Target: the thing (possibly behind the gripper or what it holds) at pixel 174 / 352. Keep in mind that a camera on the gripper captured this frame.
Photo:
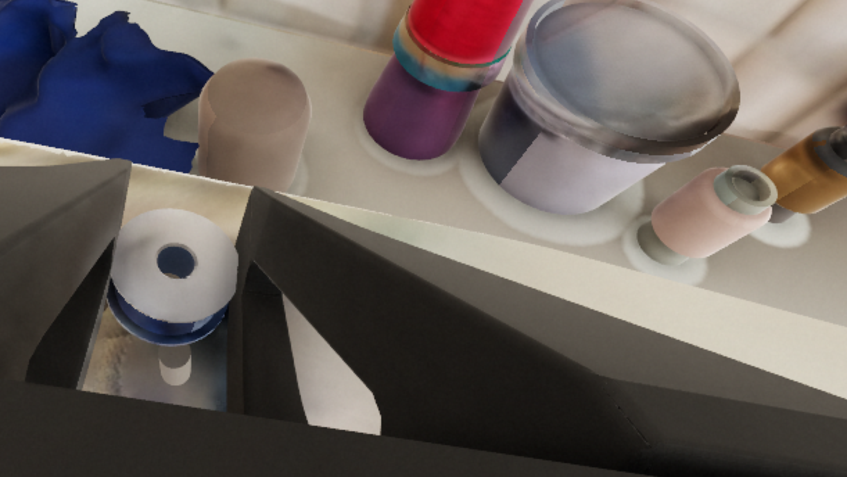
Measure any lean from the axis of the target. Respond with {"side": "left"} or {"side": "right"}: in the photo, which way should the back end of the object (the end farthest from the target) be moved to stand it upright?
{"side": "left"}
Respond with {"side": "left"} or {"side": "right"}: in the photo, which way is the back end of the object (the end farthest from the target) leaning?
{"side": "right"}
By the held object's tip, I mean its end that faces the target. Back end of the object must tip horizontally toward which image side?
Left
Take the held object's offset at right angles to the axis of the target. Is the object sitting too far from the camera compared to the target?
Yes
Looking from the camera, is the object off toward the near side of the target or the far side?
Far side
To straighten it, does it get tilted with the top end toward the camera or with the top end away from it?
Top toward
